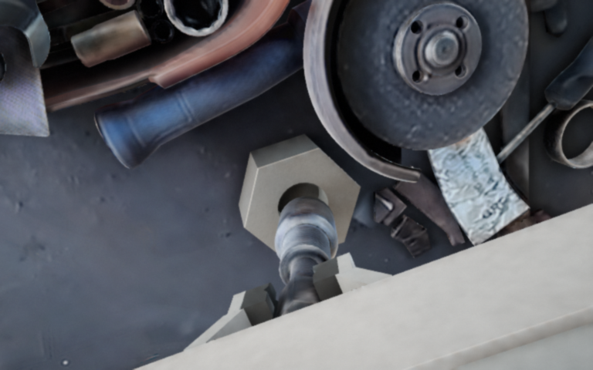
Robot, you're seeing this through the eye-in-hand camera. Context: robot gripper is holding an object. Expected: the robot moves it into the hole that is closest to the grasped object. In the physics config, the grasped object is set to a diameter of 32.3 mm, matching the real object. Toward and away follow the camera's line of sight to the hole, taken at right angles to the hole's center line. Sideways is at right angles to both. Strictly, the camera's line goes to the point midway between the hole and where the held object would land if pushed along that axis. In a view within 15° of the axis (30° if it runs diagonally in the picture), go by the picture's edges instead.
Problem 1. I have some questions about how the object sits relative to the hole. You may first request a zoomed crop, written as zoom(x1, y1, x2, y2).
zoom(200, 130, 440, 370)
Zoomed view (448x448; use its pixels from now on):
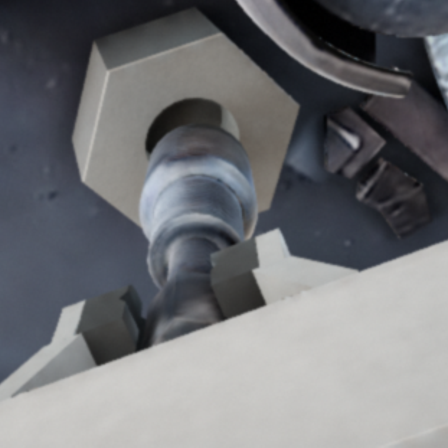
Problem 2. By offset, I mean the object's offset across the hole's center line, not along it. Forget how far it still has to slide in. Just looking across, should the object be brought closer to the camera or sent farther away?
farther away
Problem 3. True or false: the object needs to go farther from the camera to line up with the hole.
True
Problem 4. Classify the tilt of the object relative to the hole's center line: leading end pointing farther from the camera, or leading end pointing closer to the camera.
Farther
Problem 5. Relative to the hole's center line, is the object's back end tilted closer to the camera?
Yes
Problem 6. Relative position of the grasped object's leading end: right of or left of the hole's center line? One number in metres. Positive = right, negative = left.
-0.0029
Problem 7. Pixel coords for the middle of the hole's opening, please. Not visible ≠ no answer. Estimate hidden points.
[192, 143]
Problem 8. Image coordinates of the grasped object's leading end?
[199, 172]
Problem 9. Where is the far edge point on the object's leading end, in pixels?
[222, 215]
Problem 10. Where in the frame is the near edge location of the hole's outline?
[170, 104]
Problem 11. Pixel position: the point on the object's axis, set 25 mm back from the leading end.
[198, 200]
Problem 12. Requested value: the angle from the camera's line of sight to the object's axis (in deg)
19
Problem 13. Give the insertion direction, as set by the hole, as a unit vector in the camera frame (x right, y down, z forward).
[-0.20, -0.31, 0.93]
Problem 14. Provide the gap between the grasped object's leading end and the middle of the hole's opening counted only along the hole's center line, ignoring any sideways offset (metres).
0.0245
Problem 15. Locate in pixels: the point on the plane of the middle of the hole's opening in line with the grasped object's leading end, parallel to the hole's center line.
[183, 144]
